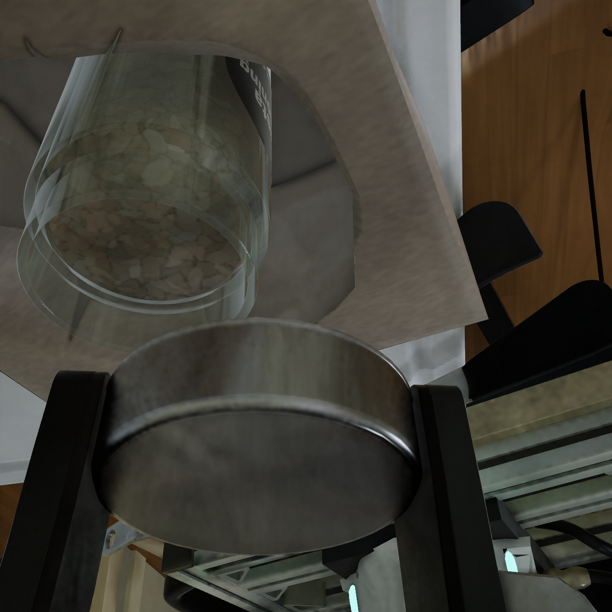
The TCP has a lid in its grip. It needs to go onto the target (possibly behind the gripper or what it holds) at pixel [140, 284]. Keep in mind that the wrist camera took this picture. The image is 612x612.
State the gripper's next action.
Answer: Shift the lid 20.3 mm to the left and 0.8 mm toward the viewer. Then push it straight on.
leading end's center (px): (260, 413)
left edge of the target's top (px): (16, 271)
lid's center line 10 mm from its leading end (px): (258, 475)
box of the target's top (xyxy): [15, 190, 258, 356]
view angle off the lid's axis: 58°
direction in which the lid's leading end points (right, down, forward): [-0.02, -0.75, 0.66]
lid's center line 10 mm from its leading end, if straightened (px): (259, 475)
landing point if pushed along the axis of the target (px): (261, 299)
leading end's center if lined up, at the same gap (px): (119, 400)
